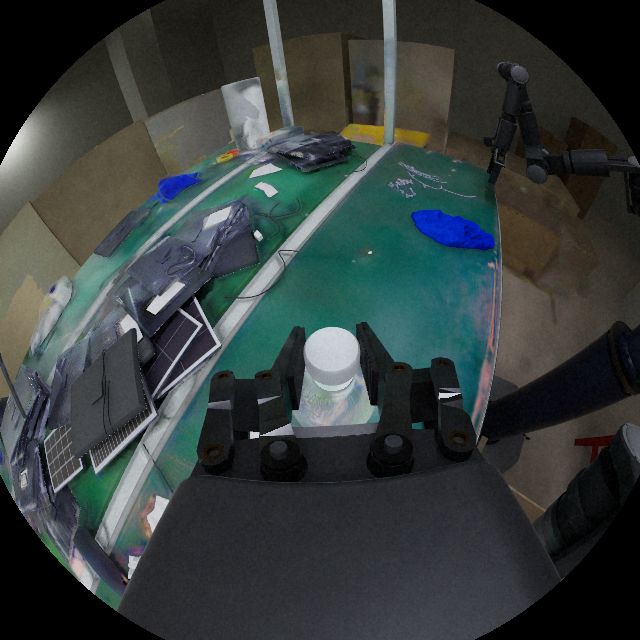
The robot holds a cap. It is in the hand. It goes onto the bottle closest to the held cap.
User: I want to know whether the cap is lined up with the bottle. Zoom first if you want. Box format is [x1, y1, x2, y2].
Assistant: [280, 310, 380, 410]
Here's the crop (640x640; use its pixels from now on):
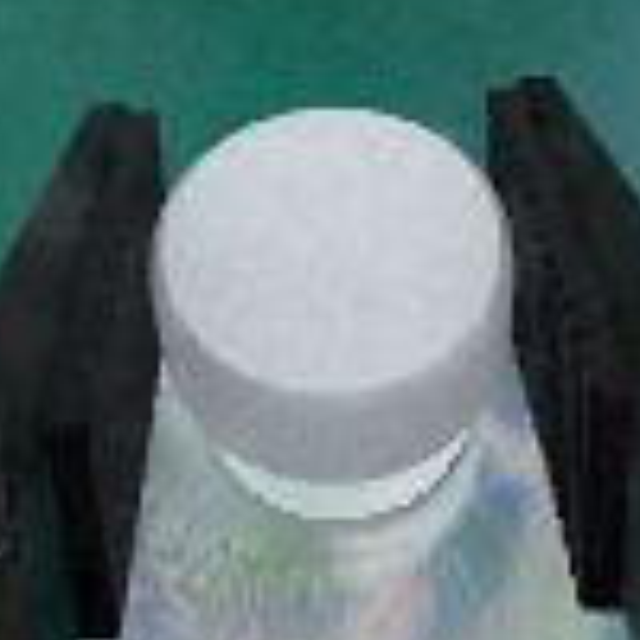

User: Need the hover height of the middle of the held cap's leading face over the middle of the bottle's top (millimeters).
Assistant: 14

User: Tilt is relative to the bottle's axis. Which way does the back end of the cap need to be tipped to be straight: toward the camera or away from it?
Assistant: The back end needs to be tipped toward the camera.

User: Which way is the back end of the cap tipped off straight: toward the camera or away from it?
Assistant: The back end is tipped away from the camera.

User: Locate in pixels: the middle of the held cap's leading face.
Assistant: (335,331)

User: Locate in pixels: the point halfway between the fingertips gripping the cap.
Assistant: (327,187)

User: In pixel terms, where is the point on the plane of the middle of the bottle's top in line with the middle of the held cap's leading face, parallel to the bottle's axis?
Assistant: (340,375)

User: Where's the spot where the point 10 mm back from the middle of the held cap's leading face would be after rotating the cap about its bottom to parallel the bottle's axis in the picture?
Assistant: (332,294)

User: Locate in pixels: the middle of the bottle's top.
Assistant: (339,389)

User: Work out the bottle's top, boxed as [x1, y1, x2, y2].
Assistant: [206, 267, 474, 519]

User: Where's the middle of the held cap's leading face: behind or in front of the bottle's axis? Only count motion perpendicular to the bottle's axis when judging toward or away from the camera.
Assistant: behind

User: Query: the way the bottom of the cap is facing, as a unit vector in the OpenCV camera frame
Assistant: [0.07, 0.63, 0.77]

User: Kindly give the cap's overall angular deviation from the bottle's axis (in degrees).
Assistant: 9
